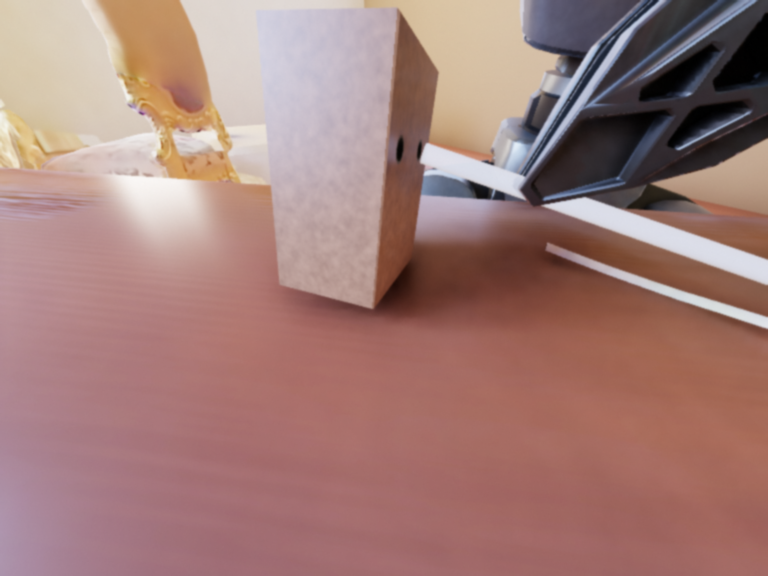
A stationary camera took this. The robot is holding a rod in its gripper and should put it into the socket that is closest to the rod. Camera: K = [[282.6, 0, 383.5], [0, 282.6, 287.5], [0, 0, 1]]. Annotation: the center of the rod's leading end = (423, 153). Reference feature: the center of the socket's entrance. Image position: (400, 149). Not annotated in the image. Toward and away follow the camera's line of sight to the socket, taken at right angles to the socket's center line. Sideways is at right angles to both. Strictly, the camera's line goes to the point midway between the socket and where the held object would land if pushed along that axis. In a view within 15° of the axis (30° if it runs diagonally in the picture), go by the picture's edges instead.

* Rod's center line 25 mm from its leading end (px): (511, 183)
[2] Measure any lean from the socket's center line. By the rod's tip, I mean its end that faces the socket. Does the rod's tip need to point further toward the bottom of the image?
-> Yes
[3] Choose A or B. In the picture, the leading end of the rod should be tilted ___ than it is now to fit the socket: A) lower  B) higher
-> A
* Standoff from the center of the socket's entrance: 6.8 mm
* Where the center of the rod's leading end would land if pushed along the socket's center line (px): (400, 150)
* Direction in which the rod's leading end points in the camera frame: [-0.92, -0.37, 0.11]
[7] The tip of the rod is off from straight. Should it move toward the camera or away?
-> away
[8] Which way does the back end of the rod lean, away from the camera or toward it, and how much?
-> Away from the camera, 3.2 degrees.
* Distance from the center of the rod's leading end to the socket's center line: 0.3 mm
